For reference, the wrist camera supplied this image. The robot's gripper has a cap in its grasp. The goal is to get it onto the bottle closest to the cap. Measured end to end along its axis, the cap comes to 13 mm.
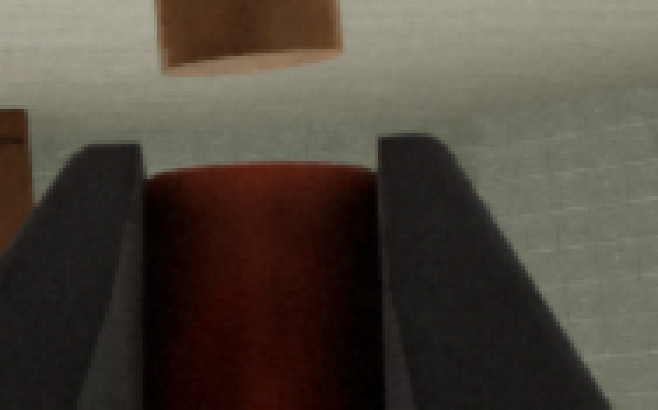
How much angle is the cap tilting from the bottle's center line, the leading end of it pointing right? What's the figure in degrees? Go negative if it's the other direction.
5
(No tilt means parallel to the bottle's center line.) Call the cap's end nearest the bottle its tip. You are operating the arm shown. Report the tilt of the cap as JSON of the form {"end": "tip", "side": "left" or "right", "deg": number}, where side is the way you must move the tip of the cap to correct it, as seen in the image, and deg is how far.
{"end": "tip", "side": "left", "deg": 5}
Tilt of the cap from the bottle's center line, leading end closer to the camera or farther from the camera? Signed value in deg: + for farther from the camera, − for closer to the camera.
3
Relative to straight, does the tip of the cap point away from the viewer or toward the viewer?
away
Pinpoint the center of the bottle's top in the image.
(252, 63)
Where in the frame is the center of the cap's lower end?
(262, 172)
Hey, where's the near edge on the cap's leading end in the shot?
(261, 159)
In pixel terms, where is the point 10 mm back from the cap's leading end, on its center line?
(265, 383)
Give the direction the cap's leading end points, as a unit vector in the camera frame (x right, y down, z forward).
[-0.03, -0.95, 0.30]
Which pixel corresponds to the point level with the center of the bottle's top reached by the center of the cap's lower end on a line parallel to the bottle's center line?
(251, 63)
